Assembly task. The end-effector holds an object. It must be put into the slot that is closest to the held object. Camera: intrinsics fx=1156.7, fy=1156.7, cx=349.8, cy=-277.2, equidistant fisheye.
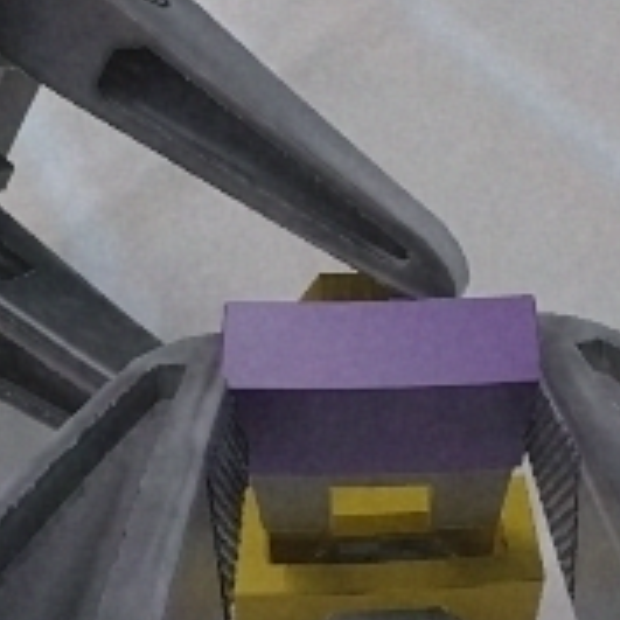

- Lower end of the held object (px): [380, 523]
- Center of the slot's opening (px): [384, 537]
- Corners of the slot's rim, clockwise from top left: [266, 517], [498, 506], [506, 552], [266, 564]
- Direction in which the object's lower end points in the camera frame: [0.02, 0.86, 0.52]
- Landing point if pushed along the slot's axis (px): [380, 535]
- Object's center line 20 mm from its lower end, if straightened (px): [382, 407]
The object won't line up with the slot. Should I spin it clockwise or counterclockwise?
Spin it 2° counterclockwise.
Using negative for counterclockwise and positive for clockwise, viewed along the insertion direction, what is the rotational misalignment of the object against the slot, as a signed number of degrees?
+2°
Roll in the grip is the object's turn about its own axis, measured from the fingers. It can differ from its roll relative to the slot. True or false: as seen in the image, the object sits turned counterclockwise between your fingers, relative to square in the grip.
False
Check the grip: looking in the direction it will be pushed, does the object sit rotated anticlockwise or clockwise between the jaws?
It sits rotated clockwise between the jaws.
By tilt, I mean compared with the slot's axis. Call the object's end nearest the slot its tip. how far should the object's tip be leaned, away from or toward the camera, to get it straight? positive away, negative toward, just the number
-15°
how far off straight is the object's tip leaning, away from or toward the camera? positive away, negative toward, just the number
+15°
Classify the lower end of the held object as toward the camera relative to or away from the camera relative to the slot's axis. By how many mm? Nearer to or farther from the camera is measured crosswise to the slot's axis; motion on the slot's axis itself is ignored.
Away, 0.3 mm
